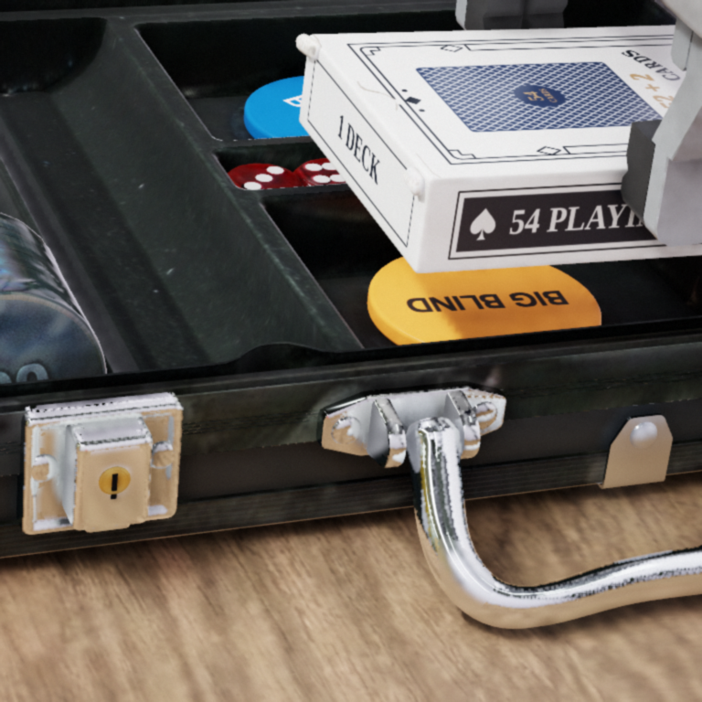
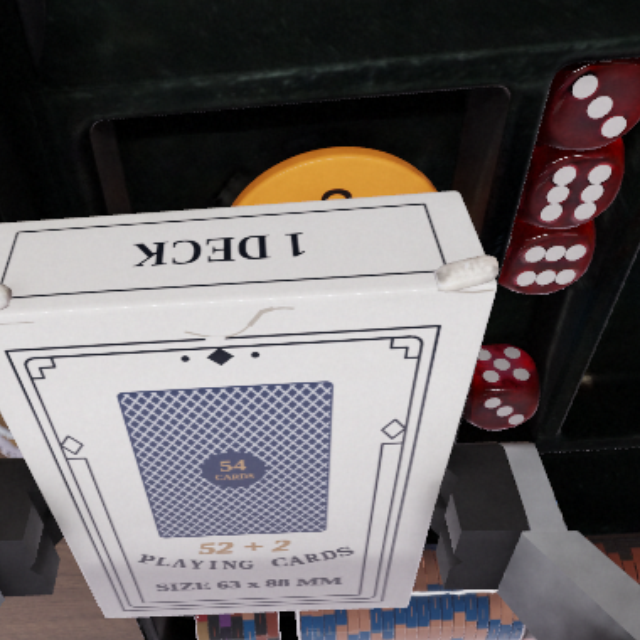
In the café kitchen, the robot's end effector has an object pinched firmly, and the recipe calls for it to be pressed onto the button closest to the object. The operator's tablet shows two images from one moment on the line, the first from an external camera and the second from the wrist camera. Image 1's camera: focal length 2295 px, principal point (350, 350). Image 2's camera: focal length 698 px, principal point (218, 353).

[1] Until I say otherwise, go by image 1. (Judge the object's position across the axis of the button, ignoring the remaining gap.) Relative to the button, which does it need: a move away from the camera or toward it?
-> away
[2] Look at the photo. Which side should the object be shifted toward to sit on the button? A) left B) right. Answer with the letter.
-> A
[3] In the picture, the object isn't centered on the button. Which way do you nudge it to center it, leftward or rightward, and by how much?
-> Leftward, 13.0 mm
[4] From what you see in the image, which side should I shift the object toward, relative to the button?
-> The left
